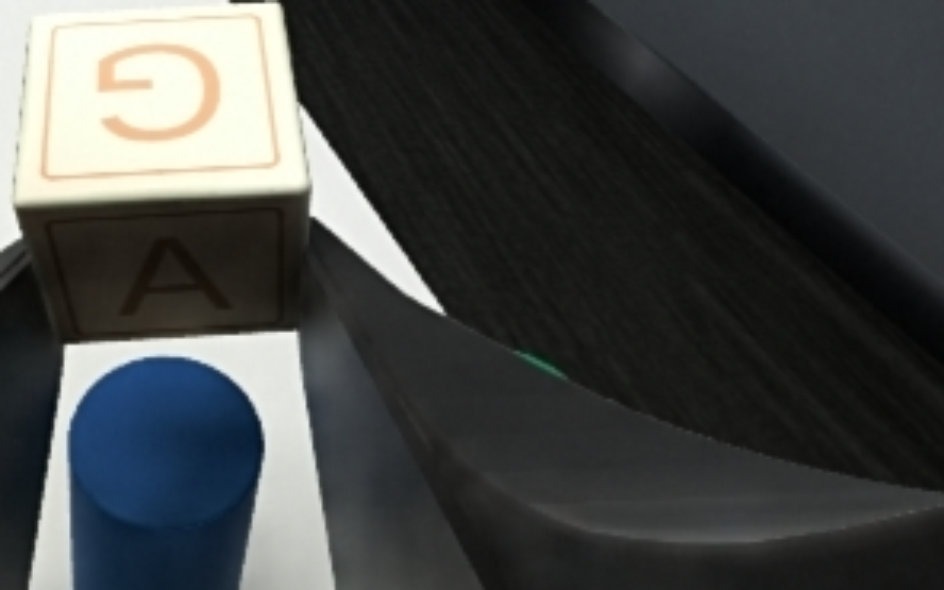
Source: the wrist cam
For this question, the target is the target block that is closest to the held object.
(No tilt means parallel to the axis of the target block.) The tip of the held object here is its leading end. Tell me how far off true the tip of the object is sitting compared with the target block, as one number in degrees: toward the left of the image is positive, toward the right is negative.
-5°

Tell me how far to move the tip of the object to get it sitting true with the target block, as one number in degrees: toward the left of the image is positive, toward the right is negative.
5°

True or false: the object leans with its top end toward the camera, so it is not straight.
True

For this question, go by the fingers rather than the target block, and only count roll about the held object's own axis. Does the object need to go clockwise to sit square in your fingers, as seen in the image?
Yes

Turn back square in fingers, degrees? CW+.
+2°

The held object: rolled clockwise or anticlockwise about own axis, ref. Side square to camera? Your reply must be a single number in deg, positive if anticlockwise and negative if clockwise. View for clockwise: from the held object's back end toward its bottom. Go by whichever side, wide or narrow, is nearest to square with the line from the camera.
-1

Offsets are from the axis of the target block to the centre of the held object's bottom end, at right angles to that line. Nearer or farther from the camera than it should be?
farther

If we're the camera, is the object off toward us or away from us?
away from us
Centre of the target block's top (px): (166, 434)
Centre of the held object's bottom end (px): (176, 245)
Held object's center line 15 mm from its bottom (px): (171, 173)
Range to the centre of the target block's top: 15.0 cm
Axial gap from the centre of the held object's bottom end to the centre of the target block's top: 32.9 mm
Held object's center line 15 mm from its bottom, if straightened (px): (182, 157)
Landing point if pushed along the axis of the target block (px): (165, 398)
